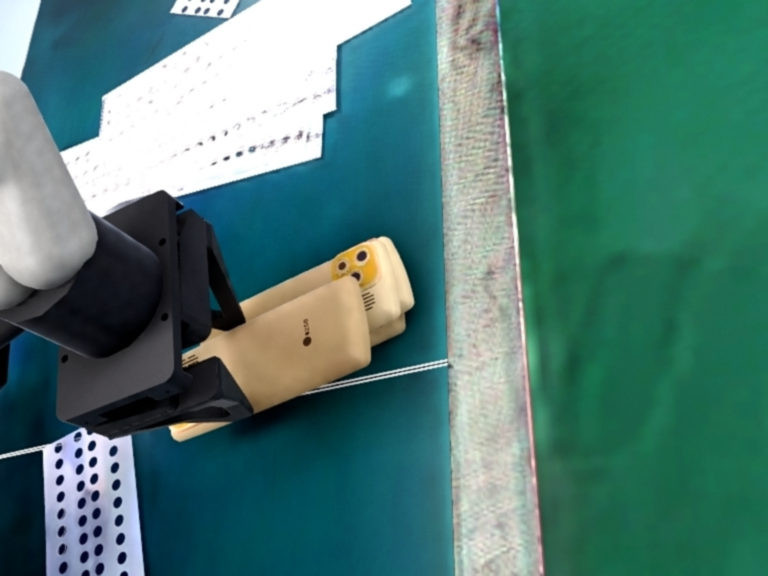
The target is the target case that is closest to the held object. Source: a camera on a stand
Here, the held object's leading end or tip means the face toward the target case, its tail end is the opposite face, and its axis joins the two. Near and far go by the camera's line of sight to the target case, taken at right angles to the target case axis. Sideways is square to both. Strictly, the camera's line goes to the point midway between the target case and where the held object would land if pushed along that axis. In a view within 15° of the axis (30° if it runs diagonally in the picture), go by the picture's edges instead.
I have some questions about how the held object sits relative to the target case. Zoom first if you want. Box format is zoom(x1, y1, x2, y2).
zoom(20, 80, 470, 530)
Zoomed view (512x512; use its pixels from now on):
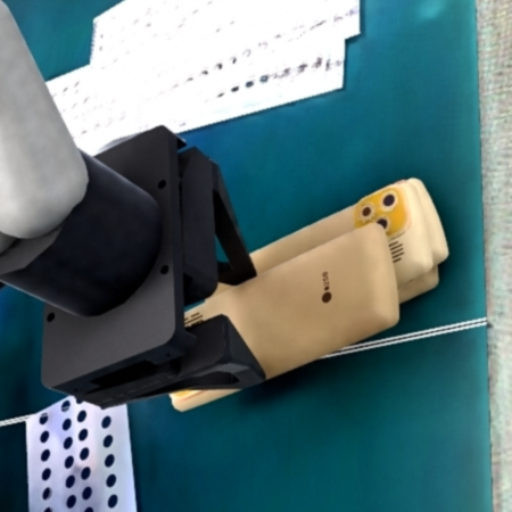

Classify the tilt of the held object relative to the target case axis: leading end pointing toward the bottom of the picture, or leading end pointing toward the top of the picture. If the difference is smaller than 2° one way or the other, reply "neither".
neither

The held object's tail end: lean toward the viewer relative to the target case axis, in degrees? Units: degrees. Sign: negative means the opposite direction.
-1

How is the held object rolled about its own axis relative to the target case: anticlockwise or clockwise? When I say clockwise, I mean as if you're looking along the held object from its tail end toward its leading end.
clockwise

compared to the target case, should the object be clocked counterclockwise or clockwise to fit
counterclockwise

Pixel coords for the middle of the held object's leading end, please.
[278, 321]

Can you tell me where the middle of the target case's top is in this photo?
[303, 268]

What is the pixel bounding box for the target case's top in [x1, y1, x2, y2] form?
[202, 177, 421, 356]

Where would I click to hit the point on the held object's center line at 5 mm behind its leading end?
[271, 318]

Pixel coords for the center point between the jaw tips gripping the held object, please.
[250, 329]

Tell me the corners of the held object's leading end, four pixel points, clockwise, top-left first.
[172, 320], [385, 219], [403, 322], [176, 418]

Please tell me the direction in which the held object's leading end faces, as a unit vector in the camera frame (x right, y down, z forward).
[0.51, 0.37, 0.78]

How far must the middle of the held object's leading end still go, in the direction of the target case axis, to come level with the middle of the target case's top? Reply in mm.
8.0 mm

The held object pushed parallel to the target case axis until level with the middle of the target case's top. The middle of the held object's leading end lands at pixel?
[287, 326]

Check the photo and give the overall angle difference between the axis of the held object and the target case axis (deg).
2
